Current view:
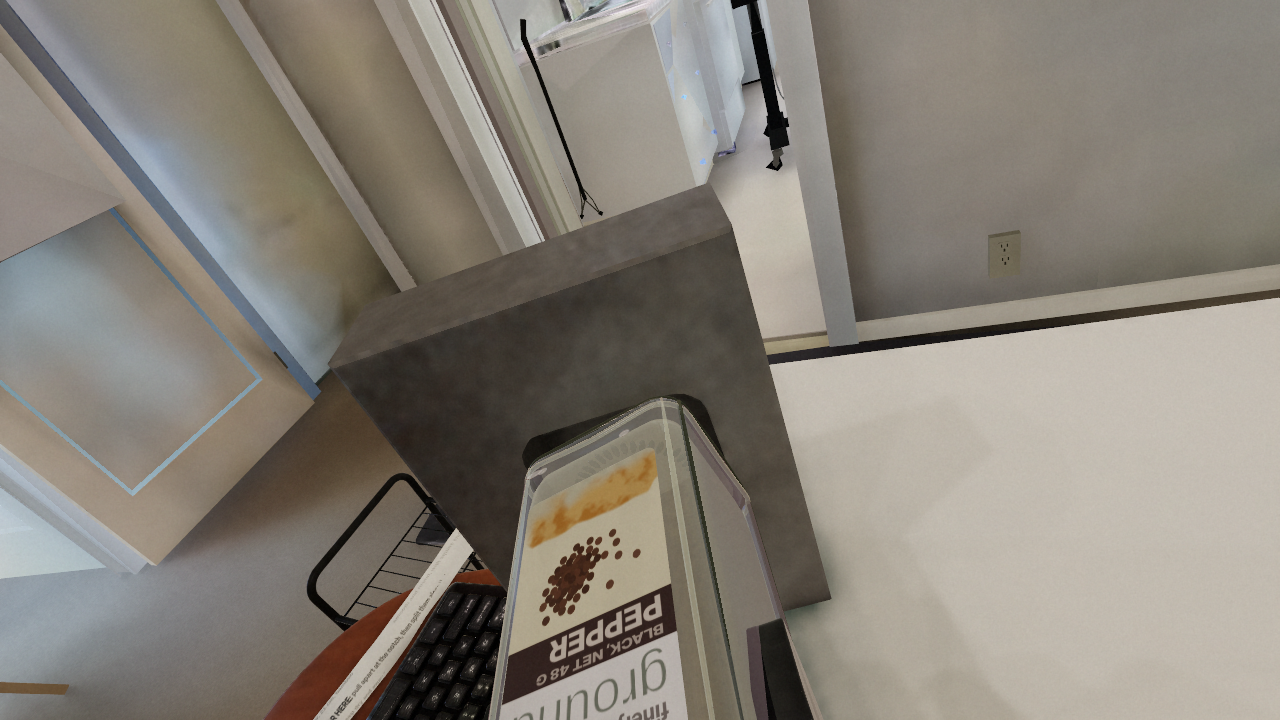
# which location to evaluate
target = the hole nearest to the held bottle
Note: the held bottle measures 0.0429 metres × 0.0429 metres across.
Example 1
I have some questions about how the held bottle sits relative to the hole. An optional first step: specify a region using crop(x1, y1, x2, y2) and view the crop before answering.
crop(330, 30, 1020, 720)
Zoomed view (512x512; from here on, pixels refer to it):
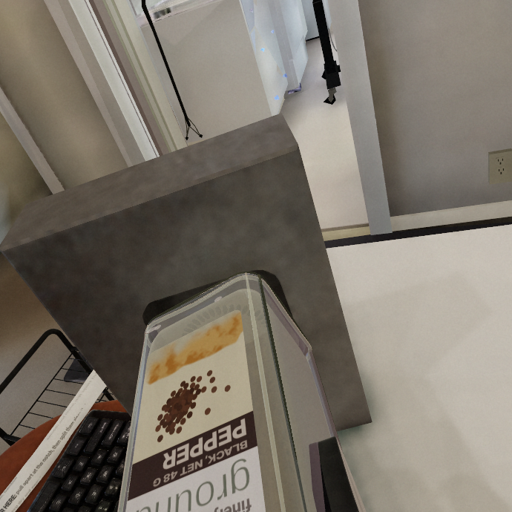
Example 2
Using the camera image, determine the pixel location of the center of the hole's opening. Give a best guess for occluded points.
(226, 335)
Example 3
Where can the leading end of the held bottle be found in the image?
(229, 336)
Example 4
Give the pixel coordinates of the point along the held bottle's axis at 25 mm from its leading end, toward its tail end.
(234, 397)
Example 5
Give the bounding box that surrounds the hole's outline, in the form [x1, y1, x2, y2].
[134, 263, 308, 393]
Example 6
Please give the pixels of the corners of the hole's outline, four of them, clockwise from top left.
(134, 307), (273, 263), (308, 359), (188, 393)
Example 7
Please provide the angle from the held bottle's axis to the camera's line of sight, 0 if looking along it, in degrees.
42.3
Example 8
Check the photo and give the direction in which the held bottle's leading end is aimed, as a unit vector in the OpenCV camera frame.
[-0.06, -0.51, 0.86]
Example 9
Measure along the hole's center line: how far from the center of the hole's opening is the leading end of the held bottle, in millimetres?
7.6 mm
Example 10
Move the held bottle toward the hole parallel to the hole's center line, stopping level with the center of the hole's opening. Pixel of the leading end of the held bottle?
(228, 319)
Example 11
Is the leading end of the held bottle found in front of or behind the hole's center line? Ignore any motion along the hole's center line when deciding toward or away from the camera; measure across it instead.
In front
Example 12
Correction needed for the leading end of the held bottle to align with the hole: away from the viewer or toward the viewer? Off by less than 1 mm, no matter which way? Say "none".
Away
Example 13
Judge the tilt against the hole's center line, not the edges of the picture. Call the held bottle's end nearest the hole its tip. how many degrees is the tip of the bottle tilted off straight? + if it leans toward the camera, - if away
-3.3°
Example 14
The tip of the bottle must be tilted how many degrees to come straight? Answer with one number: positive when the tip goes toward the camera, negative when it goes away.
+3.3°
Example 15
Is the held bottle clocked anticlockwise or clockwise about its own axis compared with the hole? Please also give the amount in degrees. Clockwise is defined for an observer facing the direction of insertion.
12.0° anticlockwise
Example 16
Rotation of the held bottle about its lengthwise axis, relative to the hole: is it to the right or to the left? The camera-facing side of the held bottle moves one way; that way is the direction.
Left
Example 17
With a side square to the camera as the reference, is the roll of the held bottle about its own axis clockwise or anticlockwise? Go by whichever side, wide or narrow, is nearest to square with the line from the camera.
Anticlockwise
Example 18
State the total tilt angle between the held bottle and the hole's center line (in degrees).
3.3
